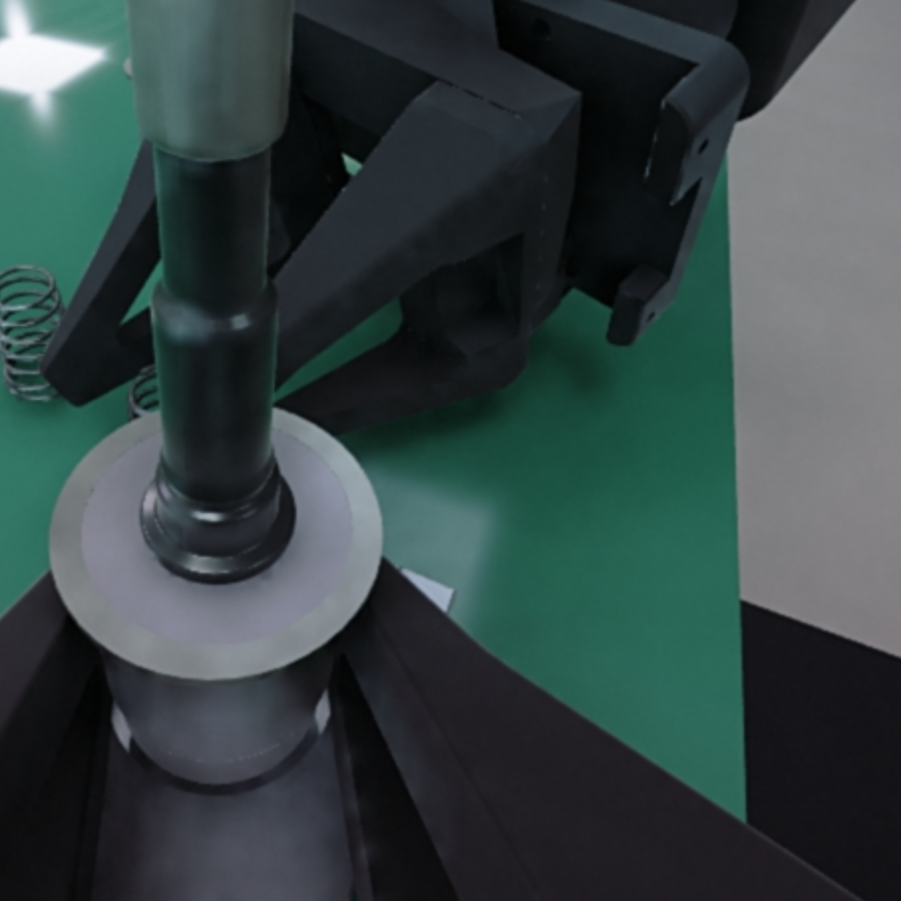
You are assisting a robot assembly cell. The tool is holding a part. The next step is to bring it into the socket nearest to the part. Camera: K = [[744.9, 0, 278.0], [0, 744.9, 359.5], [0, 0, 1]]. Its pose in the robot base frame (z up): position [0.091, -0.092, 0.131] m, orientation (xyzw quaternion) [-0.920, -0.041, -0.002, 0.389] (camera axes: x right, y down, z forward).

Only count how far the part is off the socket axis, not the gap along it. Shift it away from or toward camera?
Away
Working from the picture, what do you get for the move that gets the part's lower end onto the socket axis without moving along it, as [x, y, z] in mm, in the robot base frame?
[-0.3, 2.4, 0.0]
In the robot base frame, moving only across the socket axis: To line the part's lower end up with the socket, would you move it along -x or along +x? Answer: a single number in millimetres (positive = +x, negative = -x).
-0.3
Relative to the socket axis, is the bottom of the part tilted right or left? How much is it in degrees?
1° left
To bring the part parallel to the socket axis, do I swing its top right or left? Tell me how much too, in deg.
1° left
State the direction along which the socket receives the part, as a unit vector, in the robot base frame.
[0.00, 0.00, -1.00]
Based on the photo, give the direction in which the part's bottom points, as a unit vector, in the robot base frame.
[-0.01, -0.04, -1.00]
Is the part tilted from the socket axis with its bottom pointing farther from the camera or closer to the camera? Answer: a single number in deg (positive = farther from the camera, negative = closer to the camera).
-2
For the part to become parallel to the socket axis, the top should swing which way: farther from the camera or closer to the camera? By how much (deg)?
2° closer
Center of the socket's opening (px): (222, 668)
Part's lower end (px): (221, 676)
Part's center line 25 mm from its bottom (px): (219, 562)
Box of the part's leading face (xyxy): [120, 586, 320, 785]
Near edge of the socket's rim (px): (227, 795)
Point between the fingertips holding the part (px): (220, 568)
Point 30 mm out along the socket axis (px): (216, 539)
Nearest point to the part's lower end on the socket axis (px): (221, 657)
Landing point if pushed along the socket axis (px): (221, 687)
